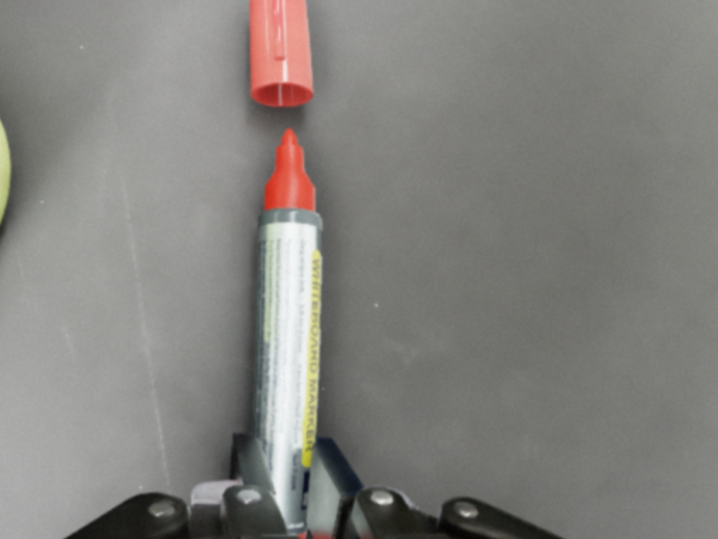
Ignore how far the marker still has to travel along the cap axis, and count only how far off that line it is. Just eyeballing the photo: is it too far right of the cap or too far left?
It's too far right.
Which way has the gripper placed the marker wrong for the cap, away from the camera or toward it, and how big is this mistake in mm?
Away from the camera, 3 mm.
